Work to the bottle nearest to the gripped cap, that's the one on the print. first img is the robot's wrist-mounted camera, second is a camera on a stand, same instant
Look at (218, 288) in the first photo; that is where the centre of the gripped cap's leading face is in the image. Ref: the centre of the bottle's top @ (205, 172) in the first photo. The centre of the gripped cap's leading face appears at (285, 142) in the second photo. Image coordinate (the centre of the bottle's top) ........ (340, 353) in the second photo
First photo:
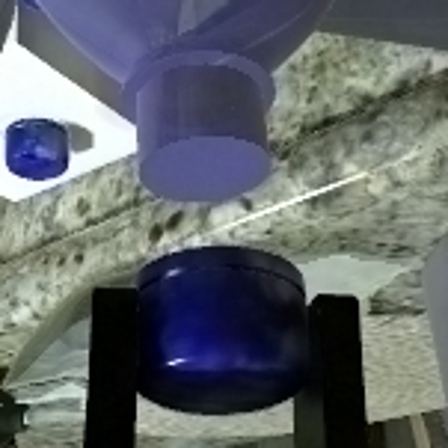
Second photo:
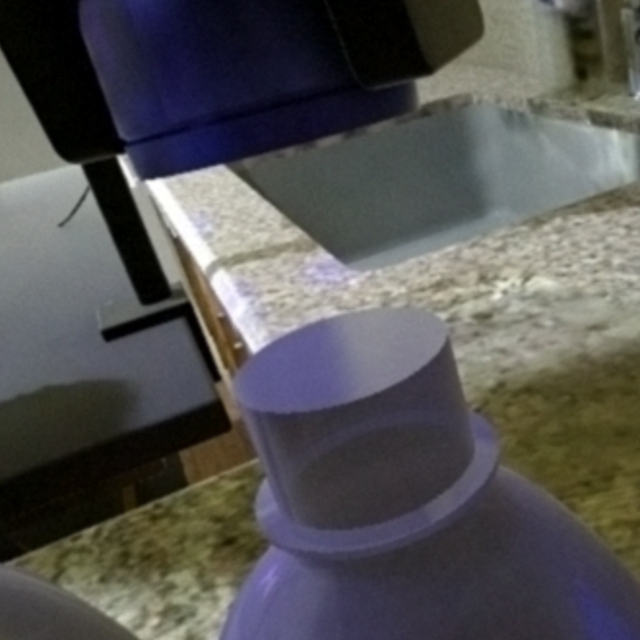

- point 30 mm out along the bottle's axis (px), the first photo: (219, 319)
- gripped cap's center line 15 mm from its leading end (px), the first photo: (220, 368)
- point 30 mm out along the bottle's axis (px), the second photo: (259, 102)
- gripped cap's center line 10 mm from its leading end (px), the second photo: (253, 48)
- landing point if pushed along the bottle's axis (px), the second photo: (349, 343)
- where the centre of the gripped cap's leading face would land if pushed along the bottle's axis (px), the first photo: (206, 166)

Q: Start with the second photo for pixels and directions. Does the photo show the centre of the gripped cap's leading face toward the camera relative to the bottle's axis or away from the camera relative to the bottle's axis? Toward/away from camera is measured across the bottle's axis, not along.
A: away

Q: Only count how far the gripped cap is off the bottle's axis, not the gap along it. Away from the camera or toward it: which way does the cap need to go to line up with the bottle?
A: toward

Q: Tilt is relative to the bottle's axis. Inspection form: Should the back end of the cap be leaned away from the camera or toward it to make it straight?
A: The back end should be leaned 8° toward the camera.

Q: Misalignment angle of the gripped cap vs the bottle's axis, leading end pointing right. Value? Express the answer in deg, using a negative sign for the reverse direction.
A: 1

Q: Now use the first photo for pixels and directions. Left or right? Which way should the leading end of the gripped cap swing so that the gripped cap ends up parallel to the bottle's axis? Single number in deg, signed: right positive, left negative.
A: -4

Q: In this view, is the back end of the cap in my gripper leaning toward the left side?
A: Yes
